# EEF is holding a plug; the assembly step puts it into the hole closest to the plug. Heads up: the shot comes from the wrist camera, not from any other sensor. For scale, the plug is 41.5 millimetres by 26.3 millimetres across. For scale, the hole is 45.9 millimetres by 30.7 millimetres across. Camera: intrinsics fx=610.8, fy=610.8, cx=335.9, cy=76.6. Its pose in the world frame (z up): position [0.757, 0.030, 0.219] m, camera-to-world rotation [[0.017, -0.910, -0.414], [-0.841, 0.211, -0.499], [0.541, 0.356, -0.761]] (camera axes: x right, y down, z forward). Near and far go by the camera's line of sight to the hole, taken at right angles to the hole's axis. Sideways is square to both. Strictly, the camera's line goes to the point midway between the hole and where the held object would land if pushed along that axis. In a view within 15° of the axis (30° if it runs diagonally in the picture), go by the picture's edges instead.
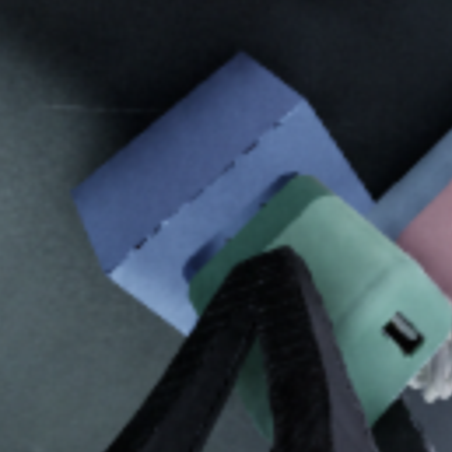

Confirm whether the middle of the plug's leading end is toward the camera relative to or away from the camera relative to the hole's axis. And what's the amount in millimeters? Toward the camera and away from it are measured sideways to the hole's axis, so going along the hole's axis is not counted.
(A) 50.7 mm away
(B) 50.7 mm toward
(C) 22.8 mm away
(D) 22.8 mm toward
D
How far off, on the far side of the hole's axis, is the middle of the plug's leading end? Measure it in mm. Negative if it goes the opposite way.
-22.8
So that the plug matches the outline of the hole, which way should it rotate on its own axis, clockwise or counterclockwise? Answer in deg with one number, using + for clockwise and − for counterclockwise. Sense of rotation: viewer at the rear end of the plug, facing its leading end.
3
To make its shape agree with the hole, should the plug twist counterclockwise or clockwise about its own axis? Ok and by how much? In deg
3° clockwise
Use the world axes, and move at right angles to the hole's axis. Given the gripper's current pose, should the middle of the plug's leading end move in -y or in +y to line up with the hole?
-y
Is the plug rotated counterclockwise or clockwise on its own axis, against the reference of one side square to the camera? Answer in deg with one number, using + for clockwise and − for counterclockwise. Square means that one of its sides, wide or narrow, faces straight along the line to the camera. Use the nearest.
-5
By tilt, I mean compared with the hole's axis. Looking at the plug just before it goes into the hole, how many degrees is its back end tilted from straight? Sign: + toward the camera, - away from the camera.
+7°
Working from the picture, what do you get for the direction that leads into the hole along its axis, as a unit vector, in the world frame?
[0.00, 0.00, -1.00]
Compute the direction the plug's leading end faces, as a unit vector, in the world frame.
[-0.11, -0.05, -0.99]
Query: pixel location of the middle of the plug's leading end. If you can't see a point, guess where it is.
(248, 225)
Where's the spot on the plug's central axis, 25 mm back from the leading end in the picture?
(288, 273)
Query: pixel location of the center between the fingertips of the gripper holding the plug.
(307, 301)
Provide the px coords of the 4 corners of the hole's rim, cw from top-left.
(173, 271), (293, 164), (335, 218), (229, 318)
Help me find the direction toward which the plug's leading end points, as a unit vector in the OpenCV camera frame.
[-0.50, -0.26, 0.83]
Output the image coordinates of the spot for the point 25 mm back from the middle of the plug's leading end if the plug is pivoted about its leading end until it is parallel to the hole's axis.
(293, 281)
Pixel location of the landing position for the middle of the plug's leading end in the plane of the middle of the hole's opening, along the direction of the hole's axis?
(227, 198)
